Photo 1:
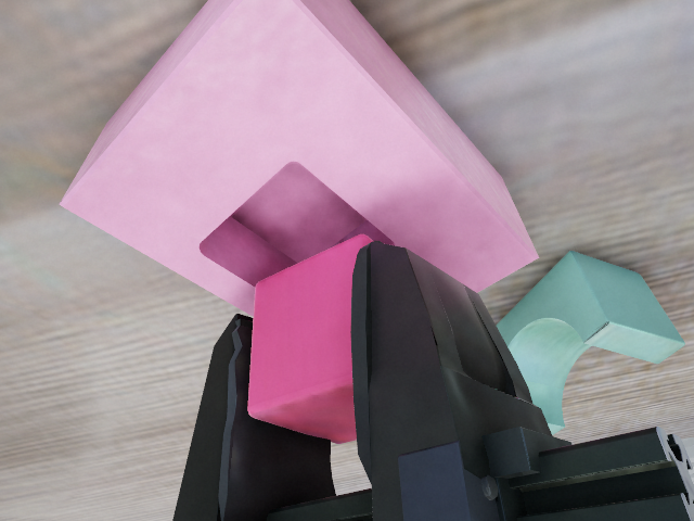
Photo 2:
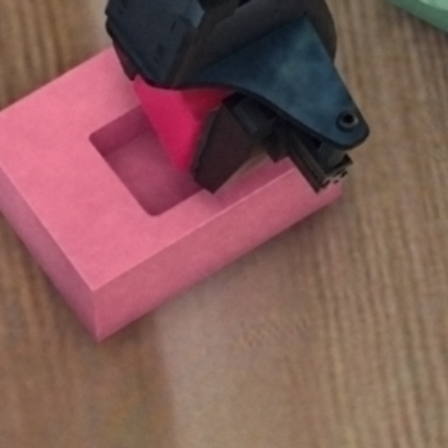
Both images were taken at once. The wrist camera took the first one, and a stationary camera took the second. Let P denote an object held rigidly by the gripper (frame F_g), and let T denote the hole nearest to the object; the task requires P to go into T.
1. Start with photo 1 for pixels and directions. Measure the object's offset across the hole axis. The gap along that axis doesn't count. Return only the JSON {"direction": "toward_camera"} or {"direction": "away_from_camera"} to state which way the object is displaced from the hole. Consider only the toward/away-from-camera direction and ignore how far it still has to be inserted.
{"direction": "away_from_camera"}
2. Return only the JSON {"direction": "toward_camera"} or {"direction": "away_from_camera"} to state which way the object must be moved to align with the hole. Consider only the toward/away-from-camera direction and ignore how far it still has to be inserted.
{"direction": "toward_camera"}
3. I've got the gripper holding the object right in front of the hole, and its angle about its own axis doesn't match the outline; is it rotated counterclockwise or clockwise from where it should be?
It's rotated 7° clockwise from where it should be.
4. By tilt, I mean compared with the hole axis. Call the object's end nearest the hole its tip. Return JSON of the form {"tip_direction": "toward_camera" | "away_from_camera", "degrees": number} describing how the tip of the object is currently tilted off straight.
{"tip_direction": "toward_camera", "degrees": 12}
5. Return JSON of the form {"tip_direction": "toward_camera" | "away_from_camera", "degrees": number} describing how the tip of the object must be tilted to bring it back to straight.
{"tip_direction": "away_from_camera", "degrees": 12}
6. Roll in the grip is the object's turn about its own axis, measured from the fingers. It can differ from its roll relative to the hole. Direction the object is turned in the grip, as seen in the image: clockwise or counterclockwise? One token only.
clockwise
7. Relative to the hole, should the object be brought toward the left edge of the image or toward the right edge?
It should be brought toward the left edge.
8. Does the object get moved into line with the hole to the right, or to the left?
left
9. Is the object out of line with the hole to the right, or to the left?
right
